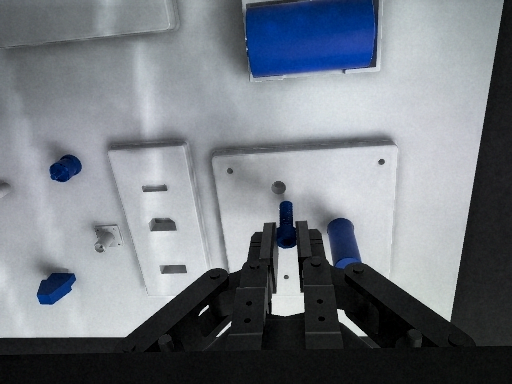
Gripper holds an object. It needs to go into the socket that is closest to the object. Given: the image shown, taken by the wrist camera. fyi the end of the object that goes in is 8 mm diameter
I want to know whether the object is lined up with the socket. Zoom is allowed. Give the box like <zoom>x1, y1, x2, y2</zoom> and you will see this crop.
<zoom>240, 150, 340, 250</zoom>
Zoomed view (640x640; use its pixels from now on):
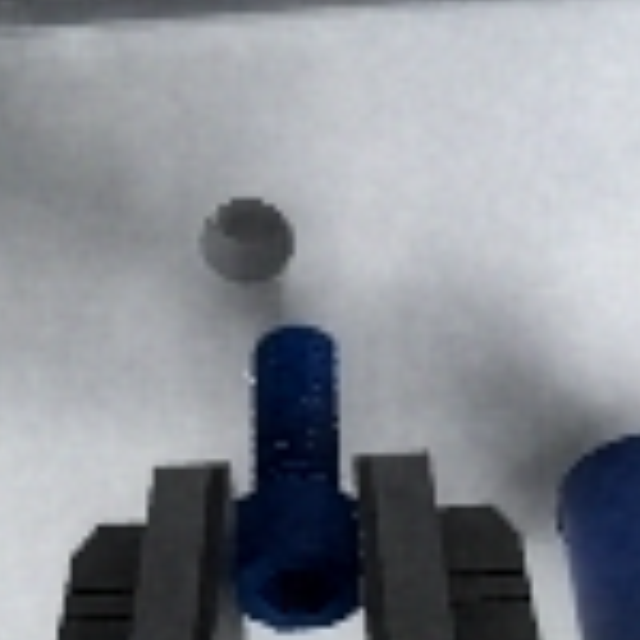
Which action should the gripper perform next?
Tilt the object's rear end 3 degrees left and 21 degrees toward the camera, pivoting on its leading end. Shift the object 5.2 mm left and 8.4 mm toward the camera. Then push it straight in.
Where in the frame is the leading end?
(294, 350)
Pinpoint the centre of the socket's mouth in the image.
(245, 242)
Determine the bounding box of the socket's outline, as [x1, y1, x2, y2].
[199, 200, 291, 283]
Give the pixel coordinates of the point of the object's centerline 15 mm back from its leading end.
(296, 473)
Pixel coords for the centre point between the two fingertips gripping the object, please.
(298, 590)
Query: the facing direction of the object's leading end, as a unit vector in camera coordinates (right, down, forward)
[0.04, -0.74, 0.67]
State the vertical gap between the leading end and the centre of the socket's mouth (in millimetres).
5.8
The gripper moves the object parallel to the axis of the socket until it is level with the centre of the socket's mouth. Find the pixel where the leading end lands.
(295, 322)
